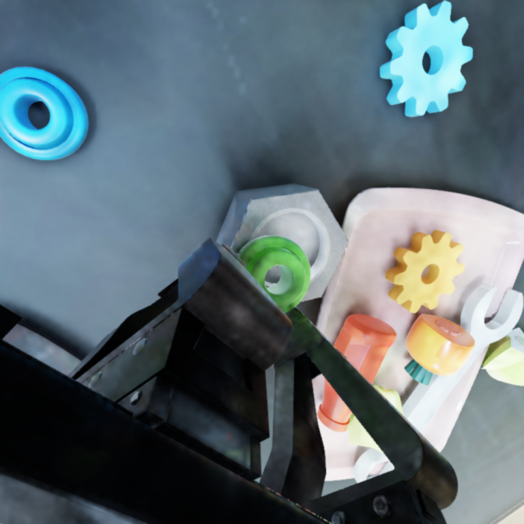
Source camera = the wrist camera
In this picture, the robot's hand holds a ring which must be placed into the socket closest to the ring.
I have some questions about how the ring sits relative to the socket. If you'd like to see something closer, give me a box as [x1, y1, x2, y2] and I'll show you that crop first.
[140, 140, 360, 360]
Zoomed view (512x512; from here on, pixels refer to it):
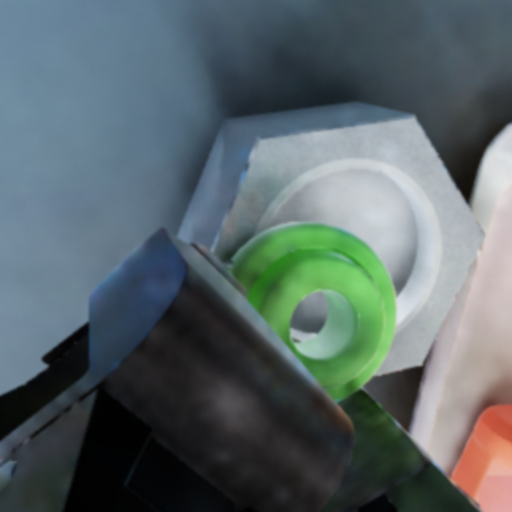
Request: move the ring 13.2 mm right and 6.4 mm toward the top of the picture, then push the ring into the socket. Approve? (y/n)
No. Swing the ring's tail end 3° left and 10° toward the bottom of the picture, pivoting on its leading end. Then make that move, and slide it straight in.
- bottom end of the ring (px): (298, 312)
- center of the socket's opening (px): (348, 262)
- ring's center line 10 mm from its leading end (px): (317, 322)
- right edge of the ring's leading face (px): (381, 303)
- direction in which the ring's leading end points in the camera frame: [-0.32, -0.14, 0.94]
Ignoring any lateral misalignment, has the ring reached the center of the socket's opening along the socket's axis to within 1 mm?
no
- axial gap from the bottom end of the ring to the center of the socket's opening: 8.6 mm
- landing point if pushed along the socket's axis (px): (285, 297)
